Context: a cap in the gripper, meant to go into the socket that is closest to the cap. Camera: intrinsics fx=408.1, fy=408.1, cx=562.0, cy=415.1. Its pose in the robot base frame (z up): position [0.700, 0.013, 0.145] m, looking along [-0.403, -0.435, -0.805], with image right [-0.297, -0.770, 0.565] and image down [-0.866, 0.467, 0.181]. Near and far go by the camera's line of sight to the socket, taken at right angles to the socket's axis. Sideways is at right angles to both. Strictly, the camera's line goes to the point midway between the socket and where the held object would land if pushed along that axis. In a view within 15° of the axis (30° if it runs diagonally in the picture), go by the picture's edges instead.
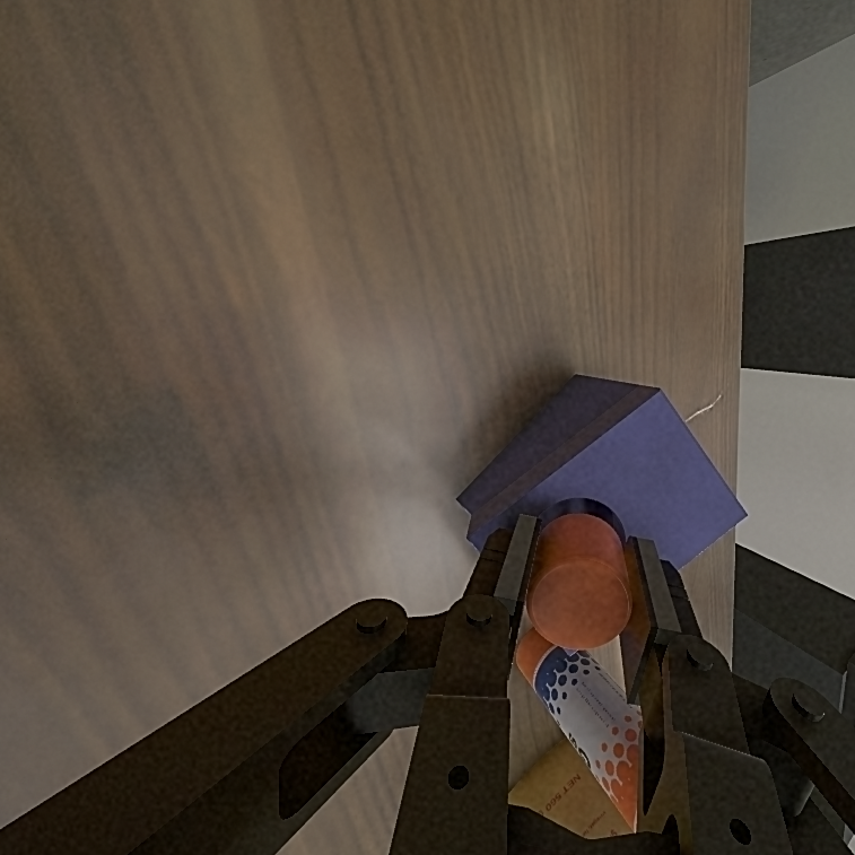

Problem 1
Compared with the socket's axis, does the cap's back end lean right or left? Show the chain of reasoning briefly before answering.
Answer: Leading end at (578, 554)
20 mm back along its center line: (578, 595)
If it were straight, that would be at (591, 589)
The difference has a component of 14.5 px left
At about 3.83 px/mm, that's 14.5 / 3.83 = 3.8 mm
Its back end leans asin(3.8 / 20) = 11° that way, so its leading end points right
=> left

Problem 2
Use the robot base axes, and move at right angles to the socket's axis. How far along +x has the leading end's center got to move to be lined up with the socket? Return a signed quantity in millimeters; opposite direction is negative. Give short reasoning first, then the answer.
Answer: Move right ≈ 0.3 mm, along [0.00, -0.92, 0.39]
Move to the far side ≈ -0.3 mm, along [-0.97, 0.10, 0.23]
x: 0.3 × 0.0 + -0.3 × -0.97 = 0.3 mm
=> +0.3

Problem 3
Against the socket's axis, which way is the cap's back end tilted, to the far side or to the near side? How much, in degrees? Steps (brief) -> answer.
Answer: Leading end at (578, 554)
20 mm back along its center line: (578, 595)
If it were straight, that would be at (591, 589)
The difference has a component of 1.1 px to the far side
At about 3.49 px/mm, that's 1.1 / 3.49 = 0.3 mm
Its back end leans asin(0.3 / 20) = 1° that way, so its leading end points to the near side
=> 1° to the far side

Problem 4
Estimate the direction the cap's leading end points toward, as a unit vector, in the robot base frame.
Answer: [-0.23, -0.55, -0.80]

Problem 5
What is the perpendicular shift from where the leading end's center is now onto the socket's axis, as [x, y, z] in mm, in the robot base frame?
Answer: [0.3, -0.3, 0.0]

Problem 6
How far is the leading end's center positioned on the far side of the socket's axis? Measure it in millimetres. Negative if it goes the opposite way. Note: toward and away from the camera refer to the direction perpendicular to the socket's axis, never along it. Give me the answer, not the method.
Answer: +0.3
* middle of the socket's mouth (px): (576, 546)
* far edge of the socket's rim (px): (593, 590)
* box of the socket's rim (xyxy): [525, 497, 625, 594]
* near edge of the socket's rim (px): (559, 501)
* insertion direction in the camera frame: [-0.14, -0.13, 0.98]
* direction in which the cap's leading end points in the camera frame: [0.04, -0.20, 0.98]
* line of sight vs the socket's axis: 27°
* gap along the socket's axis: 4.2 mm
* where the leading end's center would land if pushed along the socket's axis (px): (576, 548)
